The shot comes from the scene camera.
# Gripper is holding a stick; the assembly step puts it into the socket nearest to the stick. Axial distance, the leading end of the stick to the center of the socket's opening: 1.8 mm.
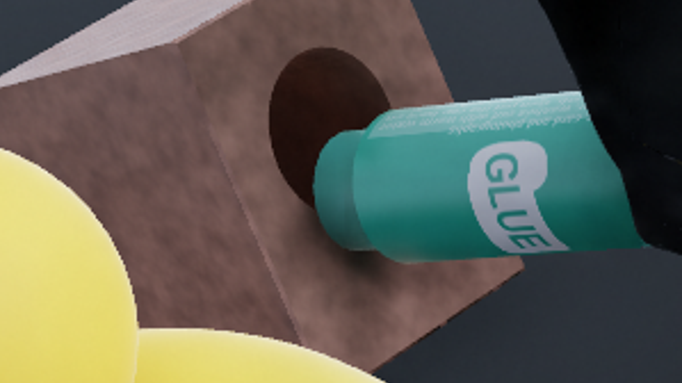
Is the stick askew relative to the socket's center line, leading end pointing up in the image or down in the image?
Up

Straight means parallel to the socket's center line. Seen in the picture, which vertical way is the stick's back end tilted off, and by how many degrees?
Down, 6°

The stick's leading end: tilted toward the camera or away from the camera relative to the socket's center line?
Toward

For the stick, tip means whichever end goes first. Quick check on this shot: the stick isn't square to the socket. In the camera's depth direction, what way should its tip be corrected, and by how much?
Away from the camera, 5°

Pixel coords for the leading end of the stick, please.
[353, 190]

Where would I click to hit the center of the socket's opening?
[333, 131]

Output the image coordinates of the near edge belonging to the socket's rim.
[271, 145]

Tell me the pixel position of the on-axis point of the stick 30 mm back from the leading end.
[540, 174]

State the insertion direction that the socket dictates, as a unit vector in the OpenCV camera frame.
[-0.63, 0.16, 0.76]

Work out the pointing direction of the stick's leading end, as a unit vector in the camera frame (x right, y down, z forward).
[-0.71, 0.08, 0.70]

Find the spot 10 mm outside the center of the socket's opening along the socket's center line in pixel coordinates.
[387, 119]

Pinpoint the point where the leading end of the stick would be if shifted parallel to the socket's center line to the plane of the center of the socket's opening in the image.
[344, 192]

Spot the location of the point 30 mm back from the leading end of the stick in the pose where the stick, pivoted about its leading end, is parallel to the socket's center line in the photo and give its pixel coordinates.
[521, 154]
